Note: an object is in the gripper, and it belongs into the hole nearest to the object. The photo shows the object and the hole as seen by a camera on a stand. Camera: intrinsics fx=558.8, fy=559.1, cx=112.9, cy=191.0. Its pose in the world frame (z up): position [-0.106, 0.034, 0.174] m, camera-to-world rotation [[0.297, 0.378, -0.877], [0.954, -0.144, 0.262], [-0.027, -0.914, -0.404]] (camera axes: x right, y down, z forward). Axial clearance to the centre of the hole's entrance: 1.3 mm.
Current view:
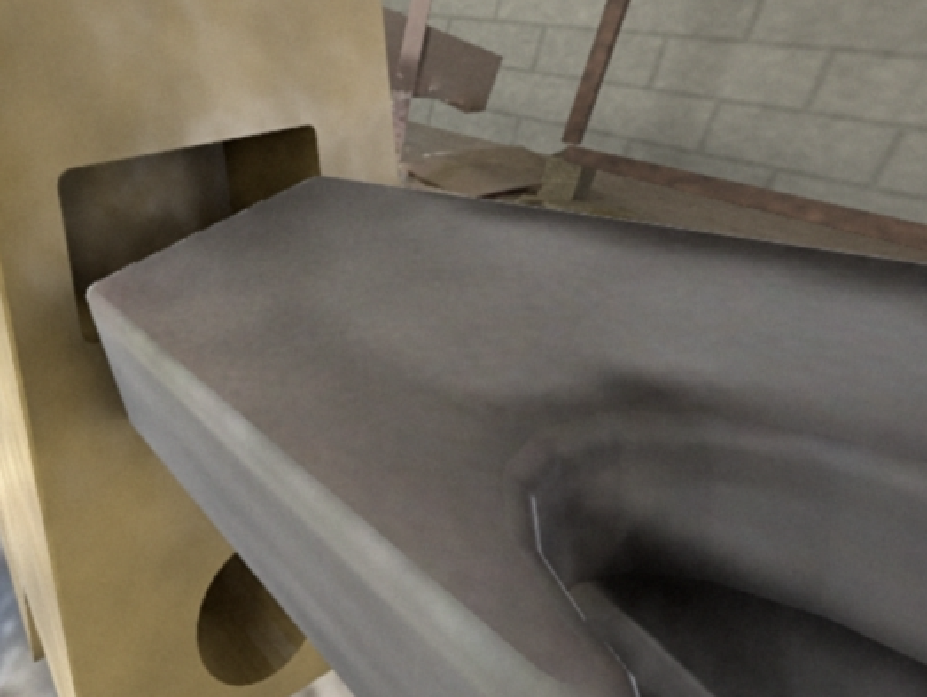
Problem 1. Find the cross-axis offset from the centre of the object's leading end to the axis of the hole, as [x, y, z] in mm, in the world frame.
[-3.1, 0.0, 9.2]
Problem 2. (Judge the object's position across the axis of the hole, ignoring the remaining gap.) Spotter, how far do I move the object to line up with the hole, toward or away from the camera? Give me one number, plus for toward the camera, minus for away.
+4 mm
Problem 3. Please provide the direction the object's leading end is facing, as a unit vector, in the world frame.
[-0.96, -0.12, -0.25]
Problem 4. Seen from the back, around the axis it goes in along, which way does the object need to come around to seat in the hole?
Clockwise
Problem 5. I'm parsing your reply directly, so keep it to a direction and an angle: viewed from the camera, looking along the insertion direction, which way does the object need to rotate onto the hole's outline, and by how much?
clockwise 12°
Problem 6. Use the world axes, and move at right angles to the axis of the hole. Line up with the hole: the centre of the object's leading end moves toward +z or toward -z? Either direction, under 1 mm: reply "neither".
+z
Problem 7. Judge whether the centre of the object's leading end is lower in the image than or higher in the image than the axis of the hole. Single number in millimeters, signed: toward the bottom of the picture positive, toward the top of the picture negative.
9
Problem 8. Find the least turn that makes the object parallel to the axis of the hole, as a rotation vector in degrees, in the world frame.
[1, -4, 0]
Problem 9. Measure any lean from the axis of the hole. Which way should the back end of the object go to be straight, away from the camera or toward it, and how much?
Toward the camera, 2 degrees.
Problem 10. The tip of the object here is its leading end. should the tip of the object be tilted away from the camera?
yes
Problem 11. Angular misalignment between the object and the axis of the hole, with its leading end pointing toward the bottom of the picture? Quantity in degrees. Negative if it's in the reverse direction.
-3
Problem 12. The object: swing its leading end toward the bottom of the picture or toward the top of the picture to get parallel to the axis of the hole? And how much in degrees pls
3 degrees down
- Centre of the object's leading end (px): (220,291)
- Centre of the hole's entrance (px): (208,226)
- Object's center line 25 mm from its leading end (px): (352,357)
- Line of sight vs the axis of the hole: 32 degrees
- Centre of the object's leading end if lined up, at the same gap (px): (213,227)
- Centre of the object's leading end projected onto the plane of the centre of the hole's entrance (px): (215,290)
